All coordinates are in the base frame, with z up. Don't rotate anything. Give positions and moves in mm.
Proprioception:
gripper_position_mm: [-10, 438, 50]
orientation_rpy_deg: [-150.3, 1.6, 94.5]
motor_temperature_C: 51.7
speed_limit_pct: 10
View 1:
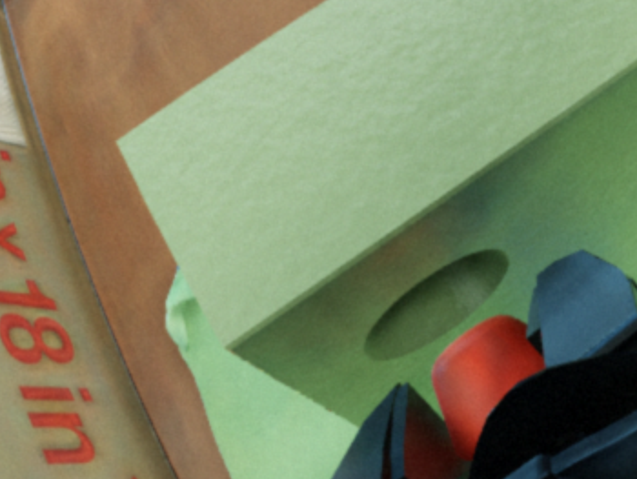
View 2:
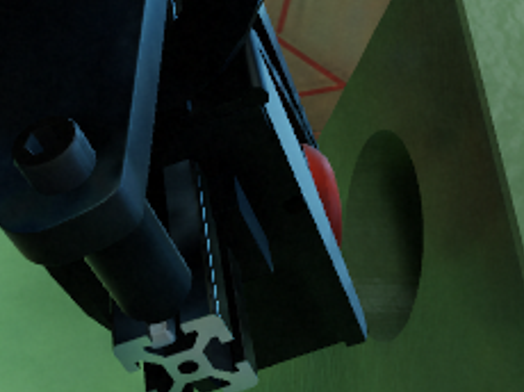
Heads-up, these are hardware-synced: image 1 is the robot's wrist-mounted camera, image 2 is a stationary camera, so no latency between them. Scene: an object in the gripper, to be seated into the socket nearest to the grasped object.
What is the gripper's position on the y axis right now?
438 mm
